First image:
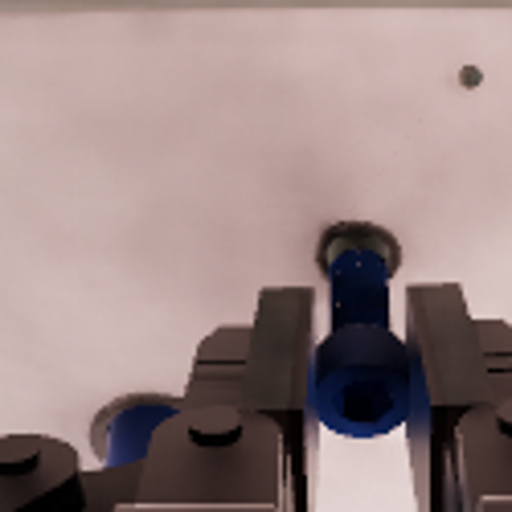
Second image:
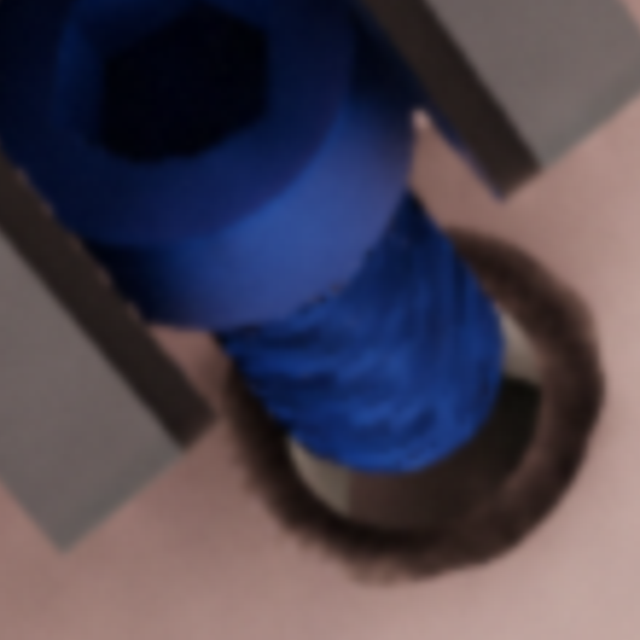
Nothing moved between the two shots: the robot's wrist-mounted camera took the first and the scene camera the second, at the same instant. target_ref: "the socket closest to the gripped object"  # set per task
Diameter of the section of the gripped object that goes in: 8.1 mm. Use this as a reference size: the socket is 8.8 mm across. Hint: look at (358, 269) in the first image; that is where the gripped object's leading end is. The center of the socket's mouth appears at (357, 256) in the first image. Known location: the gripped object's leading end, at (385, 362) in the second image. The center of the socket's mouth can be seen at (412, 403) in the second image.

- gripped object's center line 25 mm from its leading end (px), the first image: (362, 386)
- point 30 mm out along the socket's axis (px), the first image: (365, 402)
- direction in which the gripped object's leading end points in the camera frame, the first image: [-0.01, -0.51, 0.86]
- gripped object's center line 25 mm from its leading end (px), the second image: (186, 94)
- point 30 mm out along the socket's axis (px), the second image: (207, 99)
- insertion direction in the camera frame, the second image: [0.22, 0.31, 0.92]
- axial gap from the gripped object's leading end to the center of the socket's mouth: 3.5 mm
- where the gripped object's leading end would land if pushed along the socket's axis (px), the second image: (408, 395)
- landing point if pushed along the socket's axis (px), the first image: (357, 254)
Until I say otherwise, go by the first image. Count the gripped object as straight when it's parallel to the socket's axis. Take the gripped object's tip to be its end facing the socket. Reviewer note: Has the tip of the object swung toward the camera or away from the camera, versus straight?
The tip has swung 2° away from the camera.
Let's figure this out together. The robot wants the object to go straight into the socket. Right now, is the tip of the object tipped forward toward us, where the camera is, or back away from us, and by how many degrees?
Back away from us, 2 degrees.
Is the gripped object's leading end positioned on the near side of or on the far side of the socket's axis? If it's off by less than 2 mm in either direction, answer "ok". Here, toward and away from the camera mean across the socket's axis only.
ok
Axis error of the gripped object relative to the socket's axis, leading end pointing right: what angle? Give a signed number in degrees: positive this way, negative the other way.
1
